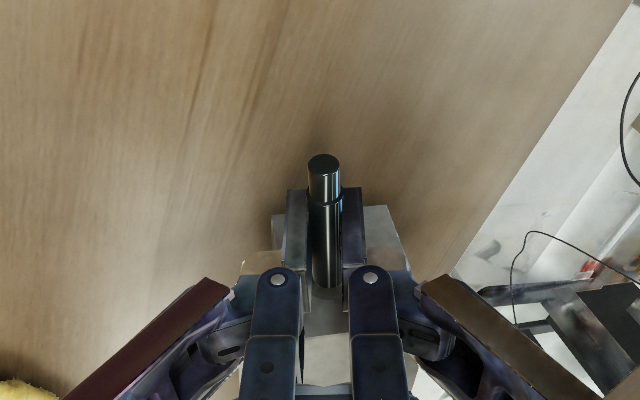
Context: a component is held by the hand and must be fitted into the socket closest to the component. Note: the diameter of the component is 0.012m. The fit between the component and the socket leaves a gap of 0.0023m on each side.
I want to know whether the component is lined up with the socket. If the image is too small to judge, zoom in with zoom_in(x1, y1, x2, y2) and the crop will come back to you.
zoom_in(260, 180, 400, 320)
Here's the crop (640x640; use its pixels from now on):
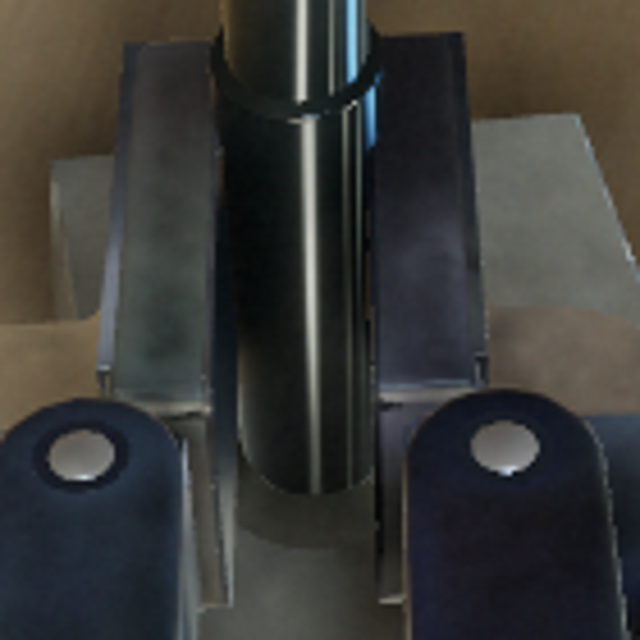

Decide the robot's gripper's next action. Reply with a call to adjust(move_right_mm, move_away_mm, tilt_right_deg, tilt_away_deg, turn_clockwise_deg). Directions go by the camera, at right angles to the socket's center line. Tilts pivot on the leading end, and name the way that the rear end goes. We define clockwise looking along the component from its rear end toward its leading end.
adjust(-0.3, -0.5, 4, 5, 0)

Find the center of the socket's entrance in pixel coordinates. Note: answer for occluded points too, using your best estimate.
[308, 467]

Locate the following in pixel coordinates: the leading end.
[315, 435]

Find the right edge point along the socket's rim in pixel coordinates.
[410, 475]

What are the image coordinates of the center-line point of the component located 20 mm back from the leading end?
[307, 280]

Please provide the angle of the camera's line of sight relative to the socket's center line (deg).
39

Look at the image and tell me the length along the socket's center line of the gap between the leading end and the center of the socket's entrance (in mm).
3.4

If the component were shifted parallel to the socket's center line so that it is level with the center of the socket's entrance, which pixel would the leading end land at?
[312, 463]

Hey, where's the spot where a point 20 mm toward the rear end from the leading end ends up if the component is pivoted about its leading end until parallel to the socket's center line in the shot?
[328, 265]
